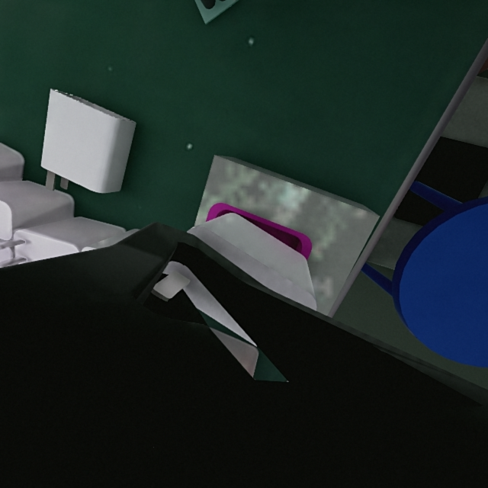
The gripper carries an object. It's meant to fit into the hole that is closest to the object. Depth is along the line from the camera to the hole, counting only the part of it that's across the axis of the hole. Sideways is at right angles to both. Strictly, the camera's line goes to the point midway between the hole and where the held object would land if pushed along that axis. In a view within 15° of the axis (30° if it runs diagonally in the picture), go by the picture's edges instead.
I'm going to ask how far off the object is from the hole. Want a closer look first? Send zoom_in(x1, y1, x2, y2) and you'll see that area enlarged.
zoom_in(110, 170, 350, 410)
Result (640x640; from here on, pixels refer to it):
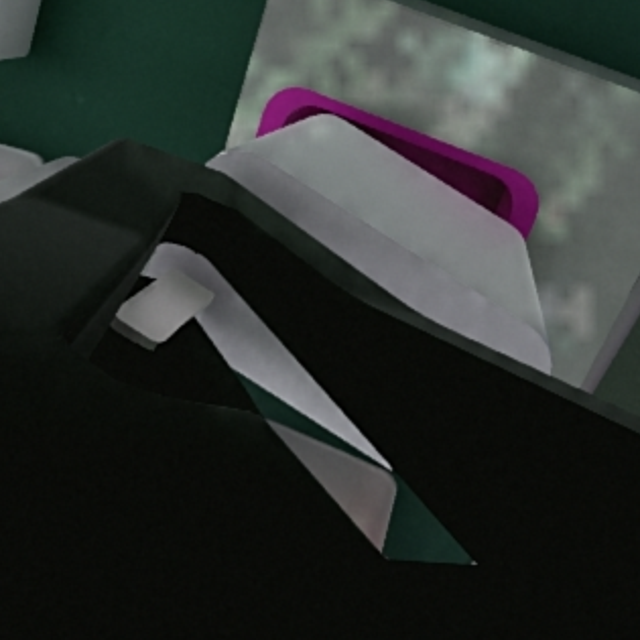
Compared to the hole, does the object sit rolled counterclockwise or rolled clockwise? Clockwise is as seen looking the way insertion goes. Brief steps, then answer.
Across its leading end, its midline runs from [279, 159] to [500, 299]
Matched to the hole, that would run from [270, 181] to [512, 277]
So it's rolled about 11° clockwise
Answer: Clockwise
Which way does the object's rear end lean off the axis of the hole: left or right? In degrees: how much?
0°
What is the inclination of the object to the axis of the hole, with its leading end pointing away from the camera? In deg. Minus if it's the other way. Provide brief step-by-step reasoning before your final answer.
Leading end at [389, 229]
50 mm back along its center line: [341, 323]
If it were straight, that would be at [324, 350]
The difference has a component of 31.2 px toward the camera
At about 6.82 px/mm, that's 31.2 / 6.82 = 4.6 mm
Its rear end leans asin(4.6 / 50) = 5° that way, so its leading end points away from the camera
Answer: 5
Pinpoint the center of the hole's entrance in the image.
[383, 200]
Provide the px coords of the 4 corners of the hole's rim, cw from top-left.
[291, 96], [523, 186], [472, 301], [255, 212]
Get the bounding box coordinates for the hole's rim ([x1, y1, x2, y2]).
[255, 96, 523, 301]
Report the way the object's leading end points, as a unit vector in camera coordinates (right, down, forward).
[0.16, -0.20, 0.97]
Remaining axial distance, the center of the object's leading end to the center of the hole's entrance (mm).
13.6 mm
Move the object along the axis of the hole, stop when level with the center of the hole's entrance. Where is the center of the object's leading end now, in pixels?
[400, 208]
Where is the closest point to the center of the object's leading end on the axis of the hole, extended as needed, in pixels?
[370, 219]
